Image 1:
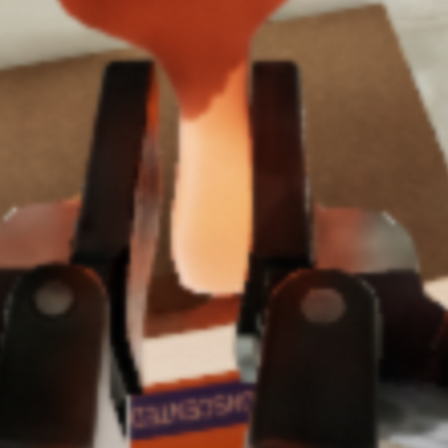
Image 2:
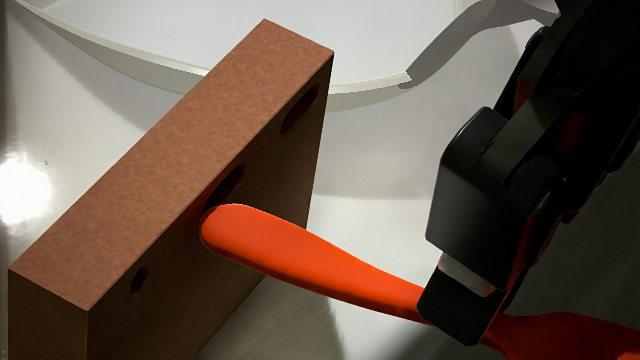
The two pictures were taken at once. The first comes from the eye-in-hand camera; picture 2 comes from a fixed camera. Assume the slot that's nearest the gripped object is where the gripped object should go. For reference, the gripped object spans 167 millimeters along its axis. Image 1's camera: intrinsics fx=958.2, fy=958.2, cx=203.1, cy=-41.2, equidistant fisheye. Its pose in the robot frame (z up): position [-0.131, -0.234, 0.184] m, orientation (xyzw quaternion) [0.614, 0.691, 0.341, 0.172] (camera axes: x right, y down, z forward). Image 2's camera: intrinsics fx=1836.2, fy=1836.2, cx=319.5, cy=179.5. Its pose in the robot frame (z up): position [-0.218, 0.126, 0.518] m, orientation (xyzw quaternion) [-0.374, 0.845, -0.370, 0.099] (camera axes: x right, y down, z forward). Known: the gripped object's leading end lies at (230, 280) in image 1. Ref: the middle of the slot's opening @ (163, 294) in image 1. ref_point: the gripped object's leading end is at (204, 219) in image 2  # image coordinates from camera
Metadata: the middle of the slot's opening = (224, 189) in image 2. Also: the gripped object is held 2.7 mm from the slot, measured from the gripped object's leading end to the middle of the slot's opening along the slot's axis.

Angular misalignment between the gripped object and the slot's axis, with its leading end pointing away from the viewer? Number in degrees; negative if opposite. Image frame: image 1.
9
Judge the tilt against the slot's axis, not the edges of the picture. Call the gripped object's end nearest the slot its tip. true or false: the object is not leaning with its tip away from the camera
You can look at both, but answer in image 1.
false
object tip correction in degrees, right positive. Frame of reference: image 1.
-2
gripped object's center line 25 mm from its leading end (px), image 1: (225, 246)
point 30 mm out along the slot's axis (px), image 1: (148, 235)
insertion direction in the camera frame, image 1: [0.07, 0.71, 0.70]
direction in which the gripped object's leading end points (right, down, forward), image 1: [0.07, 0.59, 0.80]
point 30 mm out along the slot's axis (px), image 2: (301, 228)
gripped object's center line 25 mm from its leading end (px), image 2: (270, 243)
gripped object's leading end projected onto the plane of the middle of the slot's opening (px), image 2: (197, 216)
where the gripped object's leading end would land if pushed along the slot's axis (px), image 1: (231, 285)
